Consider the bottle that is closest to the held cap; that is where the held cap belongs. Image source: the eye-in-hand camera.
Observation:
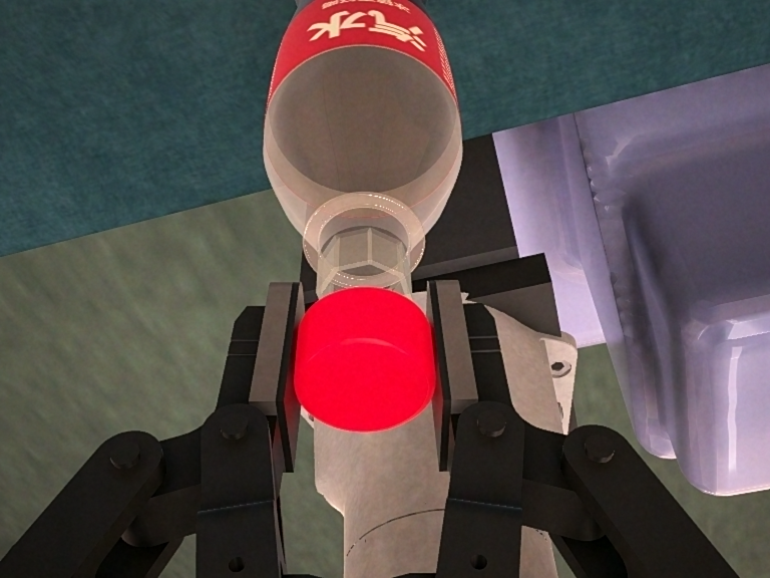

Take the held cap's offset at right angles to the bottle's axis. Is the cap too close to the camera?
Yes.
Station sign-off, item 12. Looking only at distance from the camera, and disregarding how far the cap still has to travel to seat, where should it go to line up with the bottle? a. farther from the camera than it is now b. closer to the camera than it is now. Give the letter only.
a
